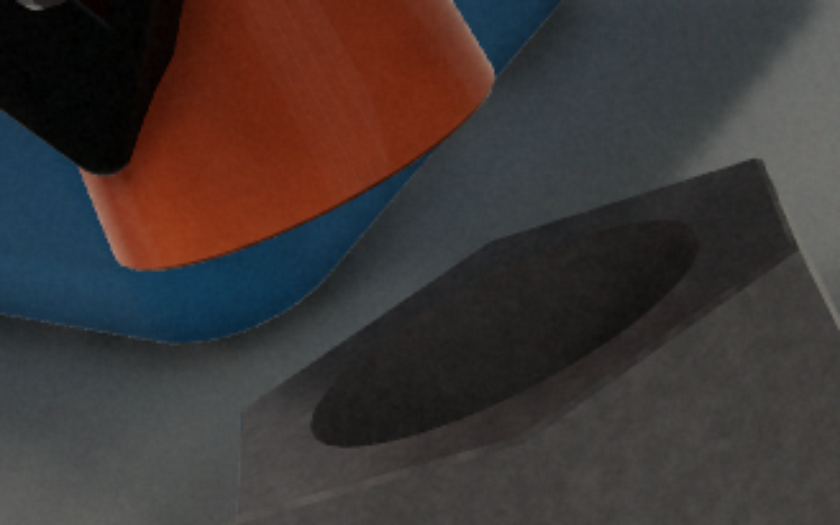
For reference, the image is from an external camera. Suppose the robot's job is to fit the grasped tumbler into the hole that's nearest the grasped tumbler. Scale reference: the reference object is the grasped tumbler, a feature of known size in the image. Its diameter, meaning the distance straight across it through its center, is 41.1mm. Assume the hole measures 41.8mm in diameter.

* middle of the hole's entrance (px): (504, 331)
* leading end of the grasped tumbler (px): (305, 165)
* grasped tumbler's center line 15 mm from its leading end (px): (237, 30)
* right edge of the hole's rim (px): (696, 230)
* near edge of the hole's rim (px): (535, 385)
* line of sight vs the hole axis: 74°
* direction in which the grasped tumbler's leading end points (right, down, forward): [0.43, 0.84, 0.32]
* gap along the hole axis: 21 mm
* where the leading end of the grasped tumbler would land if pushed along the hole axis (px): (401, 347)
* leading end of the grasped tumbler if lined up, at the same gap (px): (406, 143)
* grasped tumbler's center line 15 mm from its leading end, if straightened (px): (234, 30)

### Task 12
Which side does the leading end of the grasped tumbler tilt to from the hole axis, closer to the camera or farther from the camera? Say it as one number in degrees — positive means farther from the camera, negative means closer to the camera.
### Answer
1

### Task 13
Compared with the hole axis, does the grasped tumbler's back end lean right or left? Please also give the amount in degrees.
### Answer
right, 1°

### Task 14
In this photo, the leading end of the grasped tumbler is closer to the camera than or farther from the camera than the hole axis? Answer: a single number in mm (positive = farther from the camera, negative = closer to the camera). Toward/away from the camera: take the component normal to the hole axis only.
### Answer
12

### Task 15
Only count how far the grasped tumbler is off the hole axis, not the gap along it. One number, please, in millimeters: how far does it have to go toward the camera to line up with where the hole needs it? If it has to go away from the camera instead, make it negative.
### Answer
+12 mm
